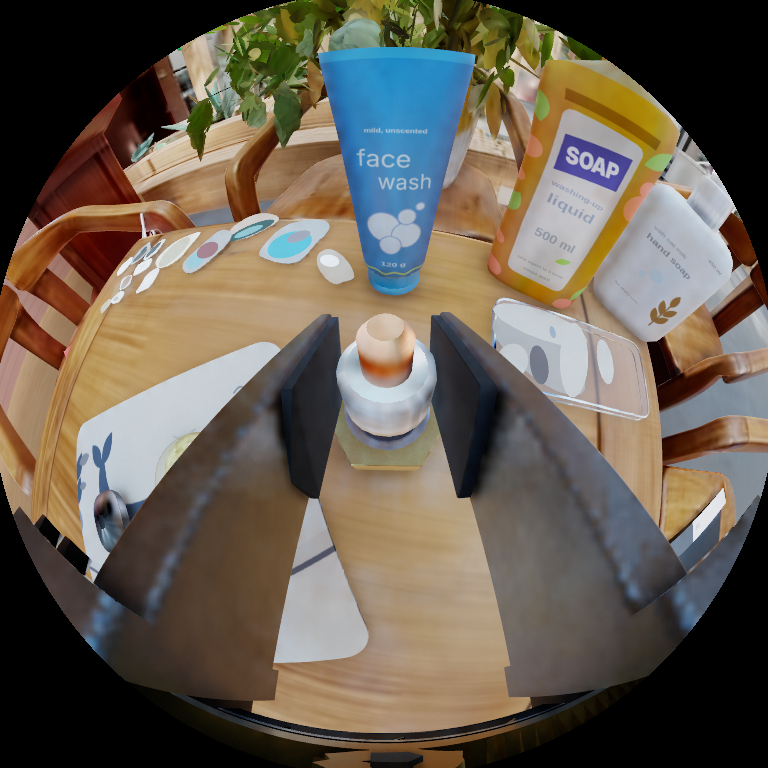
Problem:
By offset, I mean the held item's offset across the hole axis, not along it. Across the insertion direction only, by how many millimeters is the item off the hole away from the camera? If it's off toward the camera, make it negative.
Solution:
-5.2 mm
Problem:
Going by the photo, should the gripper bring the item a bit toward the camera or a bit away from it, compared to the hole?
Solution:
A bit away from the camera, 5.2 mm.
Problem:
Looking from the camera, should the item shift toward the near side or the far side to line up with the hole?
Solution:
Far side
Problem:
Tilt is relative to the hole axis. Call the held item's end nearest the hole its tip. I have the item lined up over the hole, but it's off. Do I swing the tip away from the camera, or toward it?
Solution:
Away from the camera.
